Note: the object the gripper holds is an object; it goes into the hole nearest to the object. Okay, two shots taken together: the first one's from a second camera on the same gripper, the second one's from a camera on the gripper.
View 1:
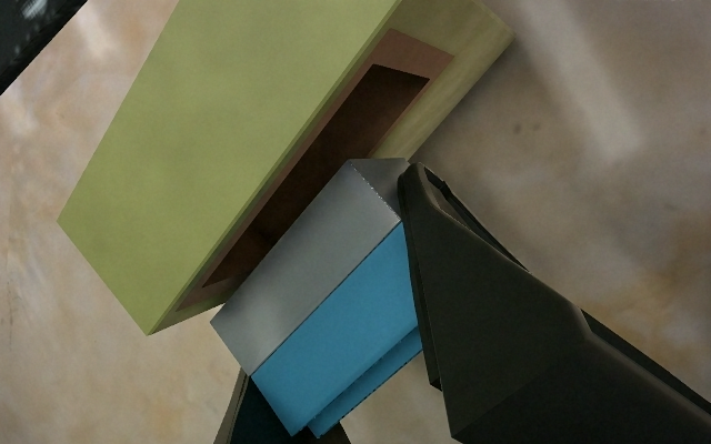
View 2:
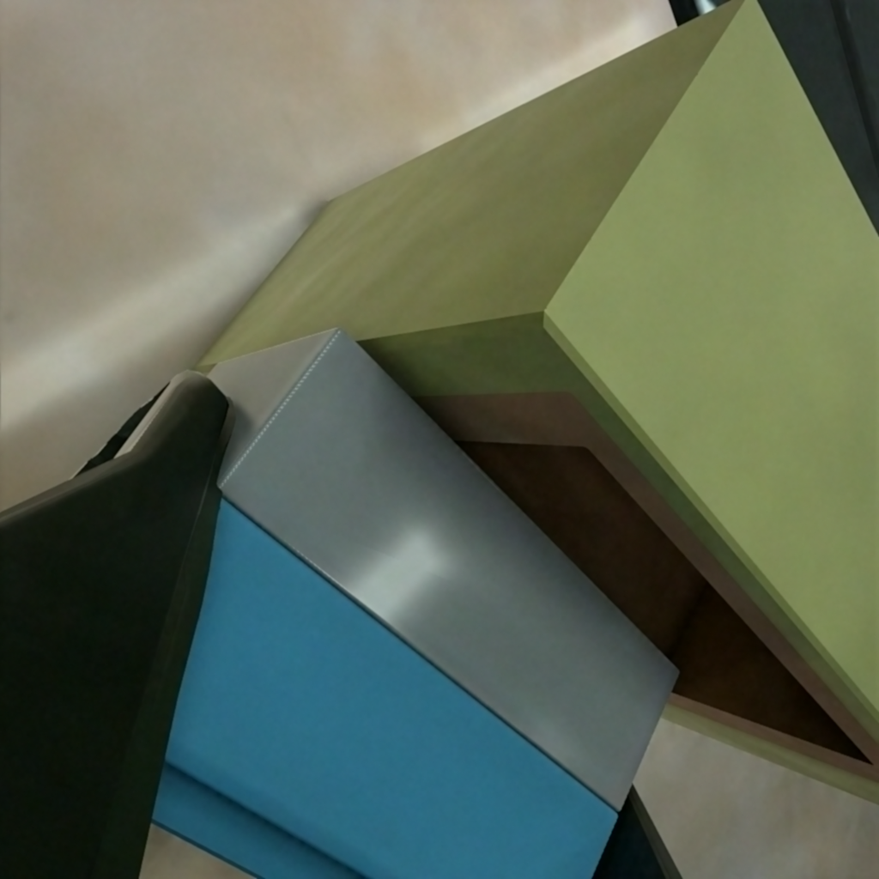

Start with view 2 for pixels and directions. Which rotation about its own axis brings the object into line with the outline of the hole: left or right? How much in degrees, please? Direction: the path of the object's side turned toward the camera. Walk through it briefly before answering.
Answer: Across its leading end, its midline runs from [270, 346] to [589, 648]
Matched to the hole, that would run from [271, 345] to [587, 647]
So it's rolled about 1° left
So: 1° right
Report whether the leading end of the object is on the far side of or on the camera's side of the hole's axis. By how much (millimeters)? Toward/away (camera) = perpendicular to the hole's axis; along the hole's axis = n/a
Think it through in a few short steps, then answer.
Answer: View 2: leading end at [452, 518], hole at [632, 603]
View 1: leading end at [306, 239], hole at [317, 182]
Let g be the gap along the axis, d the offset away from view 2's camera, and s the offset to the right in view 2
s ≈ -24.7 mm
In view 2 it looks 1.3 mm out along the axis: 0.96 g + 0.28 d + 0.03 s = 1.3
In view 1 it looks -13.1 mm across the axis (right is positive): 0.91 d + 0.42 s = -13.1
Solving: g = 3.0 mm, d = -3.0 mm
So: 3.0 mm to the camera's side
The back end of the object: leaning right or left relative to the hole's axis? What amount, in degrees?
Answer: 1° right
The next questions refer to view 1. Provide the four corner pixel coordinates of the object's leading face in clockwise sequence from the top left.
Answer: [347, 158], [403, 156], [277, 295], [208, 322]
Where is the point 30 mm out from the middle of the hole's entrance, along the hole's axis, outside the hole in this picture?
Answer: [402, 272]
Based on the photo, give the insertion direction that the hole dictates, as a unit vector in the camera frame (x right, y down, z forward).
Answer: [-0.67, -0.71, 0.21]
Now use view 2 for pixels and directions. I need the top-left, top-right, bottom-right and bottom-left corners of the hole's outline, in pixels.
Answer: [384, 436], [586, 446], [875, 766], [656, 687]
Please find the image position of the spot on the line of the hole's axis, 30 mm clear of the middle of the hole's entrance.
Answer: [516, 830]
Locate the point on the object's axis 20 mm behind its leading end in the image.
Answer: [367, 656]
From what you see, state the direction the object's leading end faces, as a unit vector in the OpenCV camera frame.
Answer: [0.50, -0.77, 0.39]
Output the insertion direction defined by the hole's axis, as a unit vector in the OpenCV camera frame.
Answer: [0.52, -0.79, 0.33]
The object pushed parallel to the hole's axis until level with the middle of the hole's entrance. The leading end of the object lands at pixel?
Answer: [465, 498]
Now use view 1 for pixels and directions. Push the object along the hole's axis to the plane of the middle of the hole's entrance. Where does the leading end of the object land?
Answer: [298, 231]
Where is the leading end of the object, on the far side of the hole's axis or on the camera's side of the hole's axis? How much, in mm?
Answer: 21.7 mm to the far side
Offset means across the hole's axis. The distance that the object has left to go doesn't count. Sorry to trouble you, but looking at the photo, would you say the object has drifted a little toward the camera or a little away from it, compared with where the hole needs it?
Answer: away
